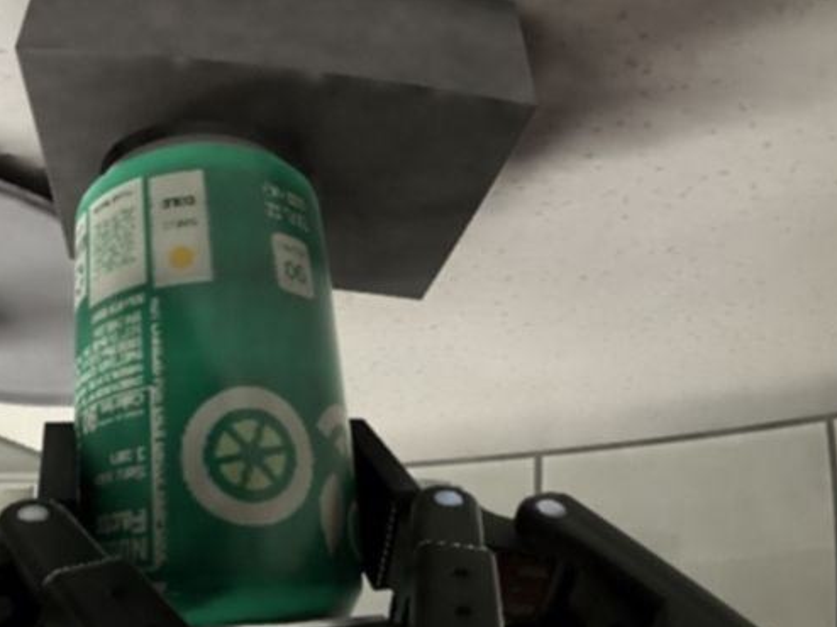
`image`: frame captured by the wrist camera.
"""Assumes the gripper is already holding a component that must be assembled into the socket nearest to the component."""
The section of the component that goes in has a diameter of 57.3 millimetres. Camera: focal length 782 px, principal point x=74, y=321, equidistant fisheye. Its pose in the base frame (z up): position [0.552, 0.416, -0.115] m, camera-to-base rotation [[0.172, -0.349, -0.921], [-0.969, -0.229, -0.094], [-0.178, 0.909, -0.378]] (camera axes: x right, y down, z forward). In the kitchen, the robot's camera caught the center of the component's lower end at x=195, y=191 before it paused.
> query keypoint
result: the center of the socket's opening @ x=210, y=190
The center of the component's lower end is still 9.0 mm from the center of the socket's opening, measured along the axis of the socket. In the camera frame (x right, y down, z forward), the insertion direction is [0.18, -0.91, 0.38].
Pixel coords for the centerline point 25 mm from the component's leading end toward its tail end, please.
x=202, y=283
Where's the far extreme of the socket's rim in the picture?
x=202, y=244
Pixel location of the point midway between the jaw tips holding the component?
x=202, y=453
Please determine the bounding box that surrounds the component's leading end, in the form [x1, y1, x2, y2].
[98, 130, 291, 240]
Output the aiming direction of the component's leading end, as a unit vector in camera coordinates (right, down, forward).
[0.01, -0.91, 0.41]
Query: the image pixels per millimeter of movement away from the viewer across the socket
2.1
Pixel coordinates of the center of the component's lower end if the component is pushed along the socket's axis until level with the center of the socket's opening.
x=198, y=160
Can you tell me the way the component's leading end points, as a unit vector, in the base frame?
[-0.06, 0.16, -0.99]
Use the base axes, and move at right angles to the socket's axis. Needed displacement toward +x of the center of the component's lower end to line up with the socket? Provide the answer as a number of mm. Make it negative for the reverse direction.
-11.3
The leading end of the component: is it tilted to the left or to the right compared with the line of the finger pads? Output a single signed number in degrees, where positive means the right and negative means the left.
+1
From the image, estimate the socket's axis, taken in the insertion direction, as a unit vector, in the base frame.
[0.00, 0.00, -1.00]
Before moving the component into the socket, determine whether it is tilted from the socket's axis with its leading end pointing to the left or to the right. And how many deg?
10° left
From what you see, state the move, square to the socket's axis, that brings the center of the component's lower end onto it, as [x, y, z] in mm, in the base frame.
[-11.3, -6.7, 0.0]
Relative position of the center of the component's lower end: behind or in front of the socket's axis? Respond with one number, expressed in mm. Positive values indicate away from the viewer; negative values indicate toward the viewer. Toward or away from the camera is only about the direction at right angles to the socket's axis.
-12.7
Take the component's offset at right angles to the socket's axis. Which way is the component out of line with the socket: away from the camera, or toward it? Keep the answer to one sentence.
It is out of line toward the camera.
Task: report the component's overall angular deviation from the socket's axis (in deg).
10
